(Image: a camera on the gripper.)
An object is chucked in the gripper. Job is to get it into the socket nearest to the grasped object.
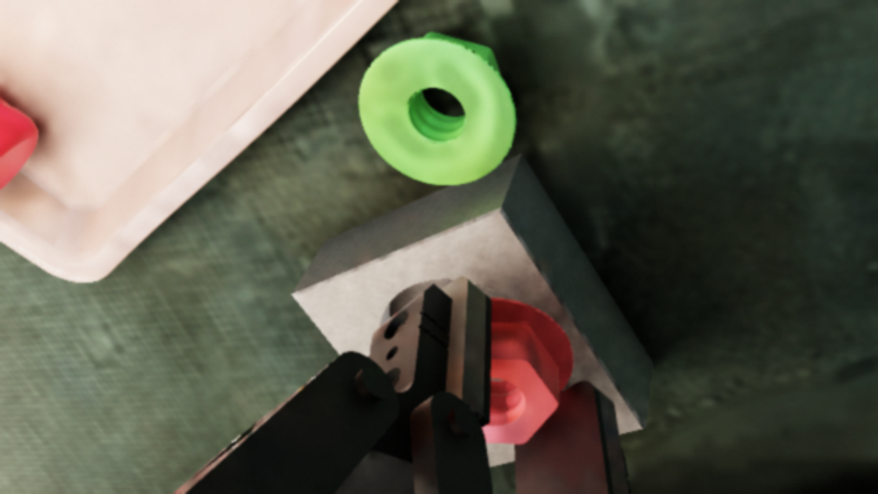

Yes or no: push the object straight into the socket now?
No. Swing the object's back end 10 degrees to the left and 2 degrees further from the camera, pivoting on its leading end. Move the object 7.3 mm to the left and 9.5 mm further from the camera. Then push it straight in.
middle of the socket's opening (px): (461, 349)
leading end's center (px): (494, 358)
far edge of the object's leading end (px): (475, 412)
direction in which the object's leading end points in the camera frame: [0.08, -0.57, 0.81]
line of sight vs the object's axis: 42 degrees
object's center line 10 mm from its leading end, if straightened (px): (483, 390)
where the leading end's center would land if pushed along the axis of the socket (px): (503, 330)
